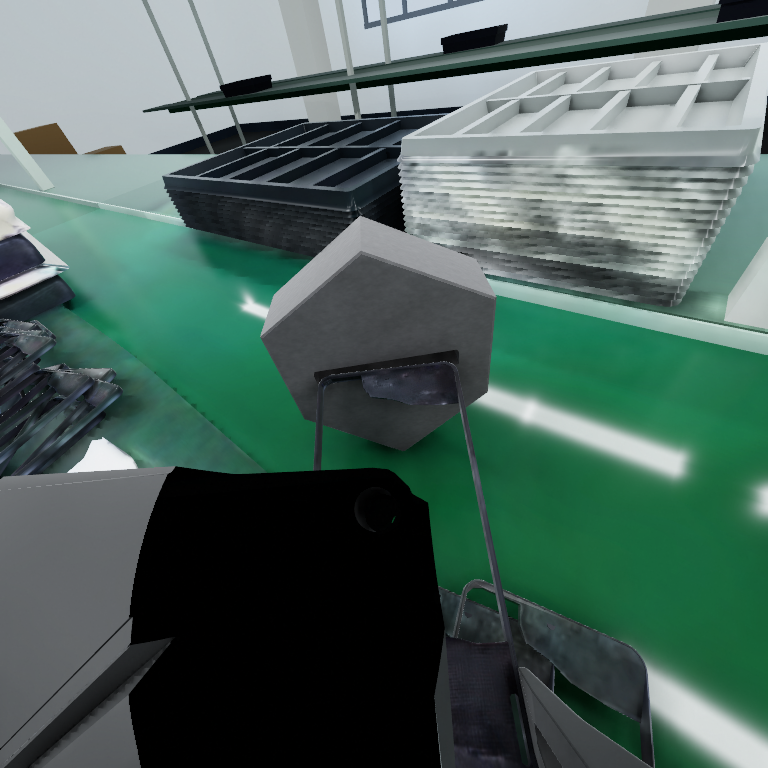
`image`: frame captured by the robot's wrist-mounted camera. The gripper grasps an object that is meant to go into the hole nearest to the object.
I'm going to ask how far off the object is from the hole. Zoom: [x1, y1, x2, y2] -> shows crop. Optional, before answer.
[240, 290, 540, 590]
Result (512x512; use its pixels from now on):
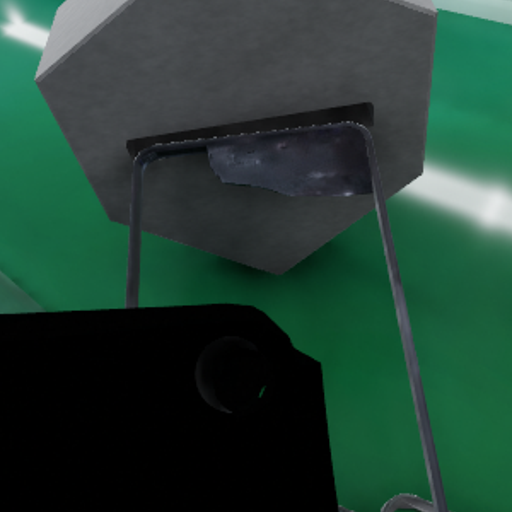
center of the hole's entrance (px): [249, 133]
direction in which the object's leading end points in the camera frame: [-0.06, -0.85, 0.52]
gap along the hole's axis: 1.6 mm
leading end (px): [249, 137]
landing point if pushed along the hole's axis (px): [249, 134]

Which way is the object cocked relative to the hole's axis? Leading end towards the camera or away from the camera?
towards

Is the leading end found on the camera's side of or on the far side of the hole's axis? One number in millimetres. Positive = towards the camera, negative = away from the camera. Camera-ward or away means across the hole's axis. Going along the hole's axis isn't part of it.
-0.3
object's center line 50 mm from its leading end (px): [260, 282]
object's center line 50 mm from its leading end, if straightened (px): [261, 264]

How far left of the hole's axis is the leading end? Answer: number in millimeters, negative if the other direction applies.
-0.2
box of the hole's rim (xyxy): [123, 101, 373, 163]
